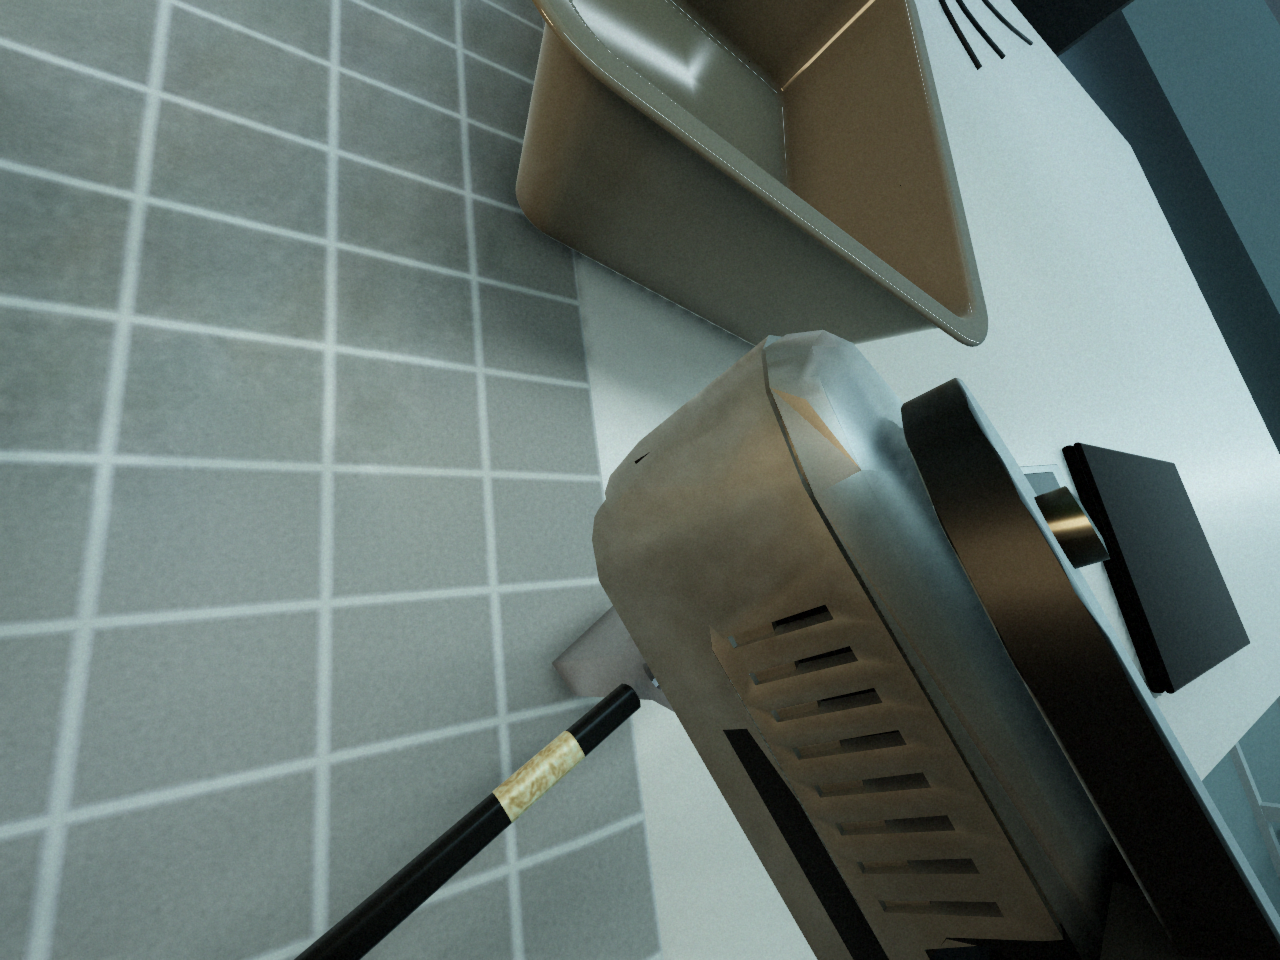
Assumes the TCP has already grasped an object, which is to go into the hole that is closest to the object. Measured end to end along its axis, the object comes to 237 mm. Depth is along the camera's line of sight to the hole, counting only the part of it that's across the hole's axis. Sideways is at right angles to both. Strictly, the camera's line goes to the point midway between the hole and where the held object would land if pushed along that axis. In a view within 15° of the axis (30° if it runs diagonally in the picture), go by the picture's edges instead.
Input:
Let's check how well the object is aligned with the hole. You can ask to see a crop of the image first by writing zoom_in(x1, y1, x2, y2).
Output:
zoom_in(550, 640, 710, 800)
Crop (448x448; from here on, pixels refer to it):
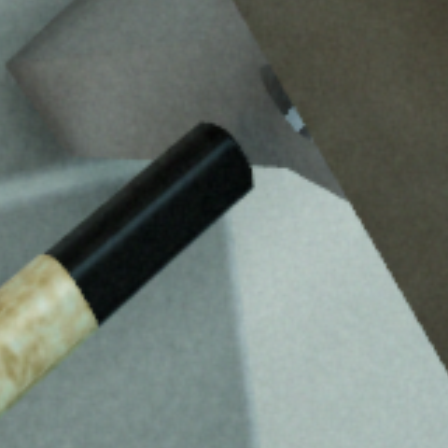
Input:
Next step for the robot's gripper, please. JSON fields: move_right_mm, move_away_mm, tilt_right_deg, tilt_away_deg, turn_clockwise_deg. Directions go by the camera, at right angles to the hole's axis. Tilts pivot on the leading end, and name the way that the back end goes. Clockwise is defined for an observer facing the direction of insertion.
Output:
{"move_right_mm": 2.4, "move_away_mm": -8.9, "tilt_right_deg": 7, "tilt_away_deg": -5, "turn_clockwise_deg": 0}
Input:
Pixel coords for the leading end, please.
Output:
(230, 150)
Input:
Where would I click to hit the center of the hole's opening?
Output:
(306, 105)
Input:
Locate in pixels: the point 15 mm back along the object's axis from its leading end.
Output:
(104, 260)
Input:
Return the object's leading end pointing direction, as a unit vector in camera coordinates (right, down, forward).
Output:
[0.73, -0.44, 0.51]
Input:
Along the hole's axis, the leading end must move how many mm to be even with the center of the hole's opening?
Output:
4.3 mm
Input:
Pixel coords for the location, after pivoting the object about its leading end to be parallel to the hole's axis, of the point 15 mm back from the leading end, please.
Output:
(121, 274)
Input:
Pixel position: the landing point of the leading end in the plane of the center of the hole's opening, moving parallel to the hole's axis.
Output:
(259, 118)
